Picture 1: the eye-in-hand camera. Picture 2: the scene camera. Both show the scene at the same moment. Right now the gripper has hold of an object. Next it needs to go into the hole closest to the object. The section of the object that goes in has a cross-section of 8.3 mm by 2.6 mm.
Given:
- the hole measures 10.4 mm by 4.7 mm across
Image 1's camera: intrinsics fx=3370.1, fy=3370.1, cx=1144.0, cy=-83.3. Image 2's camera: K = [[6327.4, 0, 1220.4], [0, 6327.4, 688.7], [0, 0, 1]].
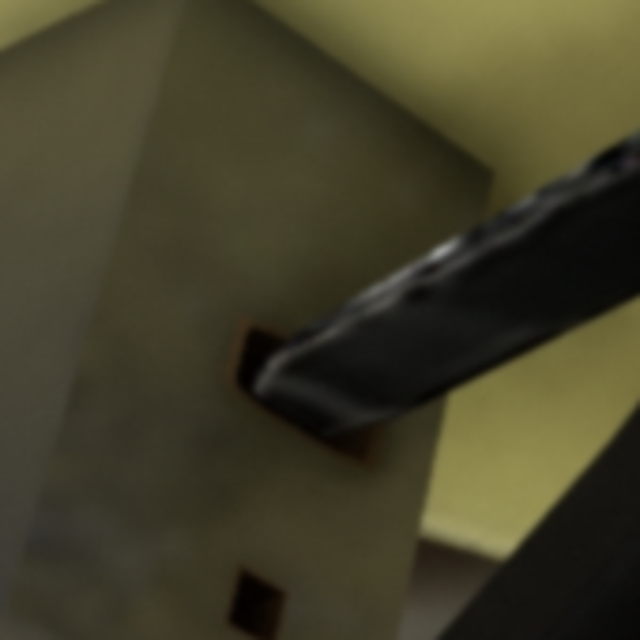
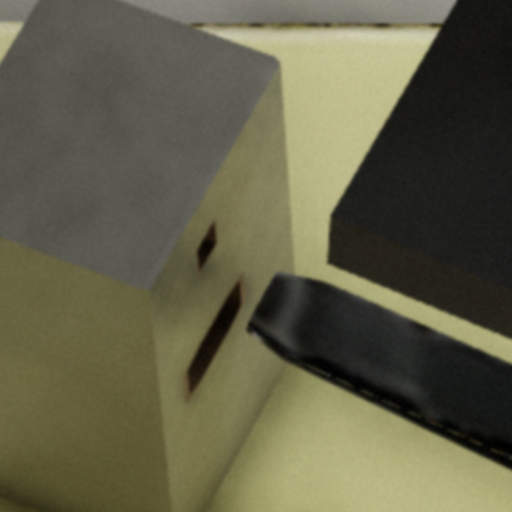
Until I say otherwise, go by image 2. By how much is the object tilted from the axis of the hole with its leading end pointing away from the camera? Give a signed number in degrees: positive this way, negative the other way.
-7

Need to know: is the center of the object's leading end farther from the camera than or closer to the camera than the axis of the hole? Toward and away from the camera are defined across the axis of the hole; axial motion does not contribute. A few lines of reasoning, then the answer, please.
Image 2: leading end at [261, 301], hole at [214, 337]
Image 1: leading end at [294, 404], hole at [308, 394]
Let g be the gap along the axis, d the offset away from image 2's camera, and s the offset downward in image 2
s ≈ -4.4 mm
In image 2 it looks 2.6 mm out along the axis: 0.96 g + 0.27 d = 2.6
In image 1 it looks 0.2 mm across the axis (down is positive): -0.97 d + 0.22 s = 0.2
Solving: g = 3.0 mm, d = -1.2 mm
Final answer: Closer

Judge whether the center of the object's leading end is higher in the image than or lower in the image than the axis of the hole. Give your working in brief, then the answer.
Leading end at [261, 301], hole at [214, 337]
Gap along the axis ≈ 3.1 mm
Pushed straight in, it lands at [228, 288]
Its miss has a component of 50.5 px up in the image
Scale that way ≈ 11.57 px/mm
Offset = 50.5 / 11.57 = 4.4 mm
Final answer: Higher

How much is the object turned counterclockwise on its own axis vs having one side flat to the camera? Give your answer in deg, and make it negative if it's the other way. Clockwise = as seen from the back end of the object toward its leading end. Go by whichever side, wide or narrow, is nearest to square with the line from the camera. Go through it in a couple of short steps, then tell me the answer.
Across its leading end, its midline runs from [244, 331] to [278, 271]
Square to the camera, that would run from [245, 336] to [277, 265]
So it's rolled about 29° clockwise
Final answer: -29

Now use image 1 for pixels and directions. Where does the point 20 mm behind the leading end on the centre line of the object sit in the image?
[558, 261]

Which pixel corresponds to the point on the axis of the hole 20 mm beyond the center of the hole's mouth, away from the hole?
[559, 296]

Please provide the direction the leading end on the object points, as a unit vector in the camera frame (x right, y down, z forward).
[-0.81, 0.44, 0.38]

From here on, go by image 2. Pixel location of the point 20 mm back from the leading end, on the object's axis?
[472, 398]

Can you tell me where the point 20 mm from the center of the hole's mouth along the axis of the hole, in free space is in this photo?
[427, 416]

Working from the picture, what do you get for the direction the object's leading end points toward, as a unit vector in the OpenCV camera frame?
[-0.91, -0.42, -0.01]

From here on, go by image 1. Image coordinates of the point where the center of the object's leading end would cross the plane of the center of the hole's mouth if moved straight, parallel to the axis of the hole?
[256, 419]
